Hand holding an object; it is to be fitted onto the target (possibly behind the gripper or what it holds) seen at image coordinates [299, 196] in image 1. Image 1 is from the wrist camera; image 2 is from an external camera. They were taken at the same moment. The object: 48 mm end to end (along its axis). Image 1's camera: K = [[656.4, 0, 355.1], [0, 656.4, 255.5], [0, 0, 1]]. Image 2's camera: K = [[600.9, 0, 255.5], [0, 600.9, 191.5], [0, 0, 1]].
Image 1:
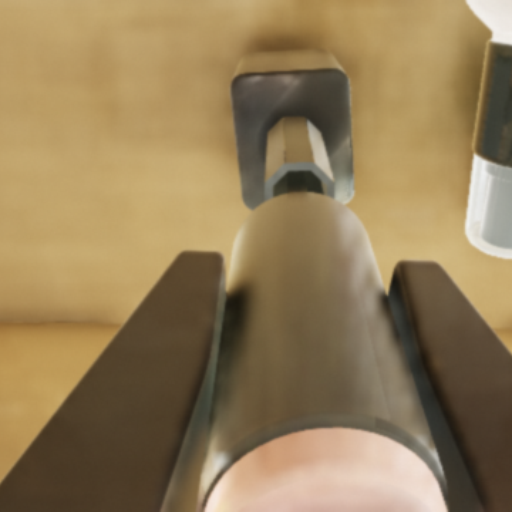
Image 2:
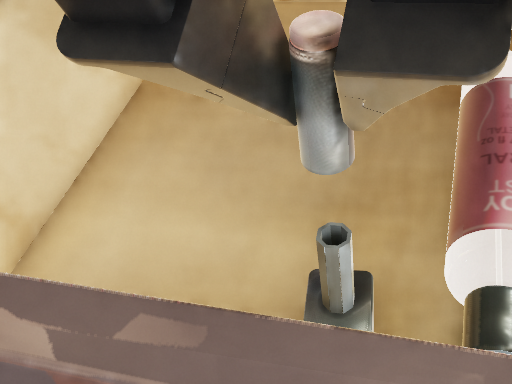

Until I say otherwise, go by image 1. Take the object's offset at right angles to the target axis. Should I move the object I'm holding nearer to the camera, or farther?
I should move it farther.
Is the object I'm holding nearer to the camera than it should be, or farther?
It's nearer than it should be.
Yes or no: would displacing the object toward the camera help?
No
